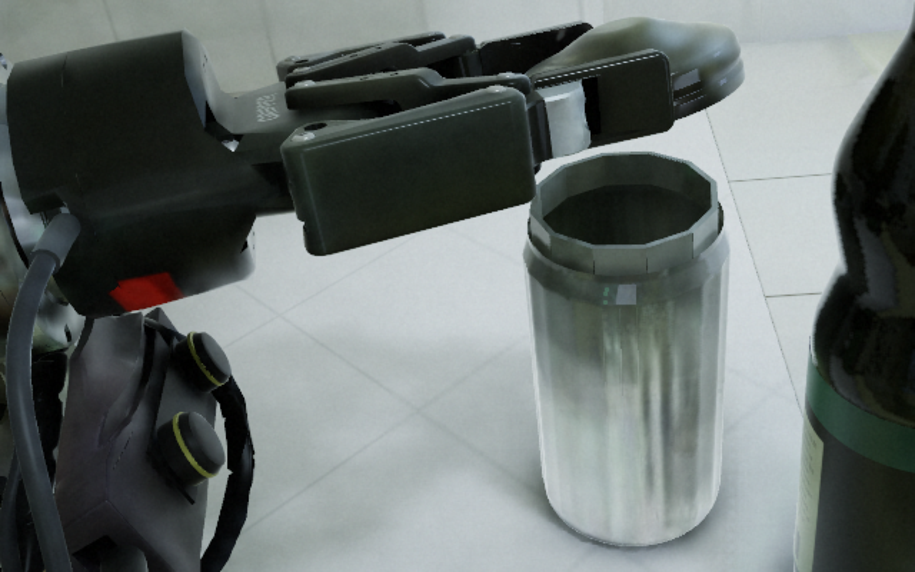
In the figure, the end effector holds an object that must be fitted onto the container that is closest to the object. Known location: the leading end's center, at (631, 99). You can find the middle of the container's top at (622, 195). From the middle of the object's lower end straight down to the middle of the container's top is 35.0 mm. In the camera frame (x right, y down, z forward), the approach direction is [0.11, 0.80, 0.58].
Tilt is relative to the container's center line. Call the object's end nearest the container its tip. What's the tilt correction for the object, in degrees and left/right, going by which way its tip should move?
10° left
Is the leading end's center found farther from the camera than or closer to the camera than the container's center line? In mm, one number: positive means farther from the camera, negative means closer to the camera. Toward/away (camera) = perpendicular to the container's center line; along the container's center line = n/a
-1.3
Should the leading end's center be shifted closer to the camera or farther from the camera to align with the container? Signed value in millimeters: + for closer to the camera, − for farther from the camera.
-1.3
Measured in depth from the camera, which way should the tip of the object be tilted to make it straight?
Away from the camera
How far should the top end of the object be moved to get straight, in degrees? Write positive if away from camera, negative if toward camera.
-11°
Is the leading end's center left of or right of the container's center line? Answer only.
Right
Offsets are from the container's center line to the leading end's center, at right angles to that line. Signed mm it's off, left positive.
-3.3 mm
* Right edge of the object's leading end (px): (745, 73)
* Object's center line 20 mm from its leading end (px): (617, 35)
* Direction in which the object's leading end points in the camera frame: [0.27, 0.88, 0.39]
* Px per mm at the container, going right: 3.1
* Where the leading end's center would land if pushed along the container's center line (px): (633, 197)
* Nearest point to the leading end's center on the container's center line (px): (620, 97)
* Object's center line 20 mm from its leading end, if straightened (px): (629, 37)
